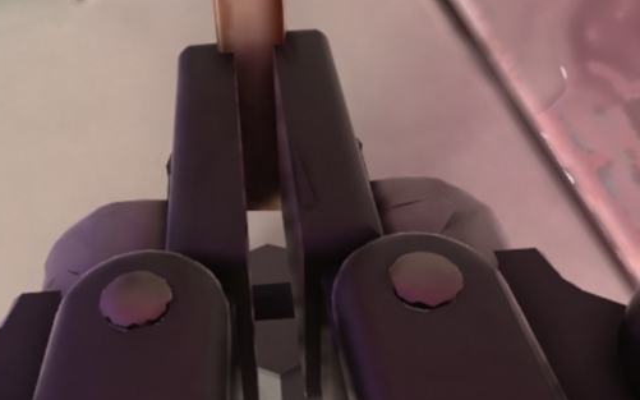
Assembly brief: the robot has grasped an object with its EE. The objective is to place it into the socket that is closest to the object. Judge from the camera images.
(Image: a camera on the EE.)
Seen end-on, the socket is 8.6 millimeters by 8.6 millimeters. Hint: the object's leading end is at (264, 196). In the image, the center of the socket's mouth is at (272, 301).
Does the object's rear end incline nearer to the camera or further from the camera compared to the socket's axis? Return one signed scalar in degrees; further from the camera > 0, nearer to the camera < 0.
-0.7
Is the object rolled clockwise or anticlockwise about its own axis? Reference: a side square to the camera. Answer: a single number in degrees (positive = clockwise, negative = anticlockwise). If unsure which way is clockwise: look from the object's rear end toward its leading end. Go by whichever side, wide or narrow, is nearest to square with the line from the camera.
6.2
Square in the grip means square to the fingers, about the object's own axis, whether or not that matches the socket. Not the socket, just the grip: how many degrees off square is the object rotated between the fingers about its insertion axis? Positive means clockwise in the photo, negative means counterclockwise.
7.3°
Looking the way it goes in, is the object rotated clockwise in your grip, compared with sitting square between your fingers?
Yes
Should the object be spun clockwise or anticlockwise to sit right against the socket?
anticlockwise
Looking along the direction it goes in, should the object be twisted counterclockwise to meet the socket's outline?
Yes.
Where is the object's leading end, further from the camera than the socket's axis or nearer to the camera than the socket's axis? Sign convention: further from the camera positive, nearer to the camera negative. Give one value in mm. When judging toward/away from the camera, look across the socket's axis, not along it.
-5.9
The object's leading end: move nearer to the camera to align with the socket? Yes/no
No
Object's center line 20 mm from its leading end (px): (254, 54)
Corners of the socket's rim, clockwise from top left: (244, 285), (298, 281), (303, 317), (245, 321)
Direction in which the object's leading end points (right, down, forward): [0.08, 0.88, 0.47]
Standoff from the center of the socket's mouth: 22.2 mm
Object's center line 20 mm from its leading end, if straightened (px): (254, 54)
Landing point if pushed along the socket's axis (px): (274, 326)
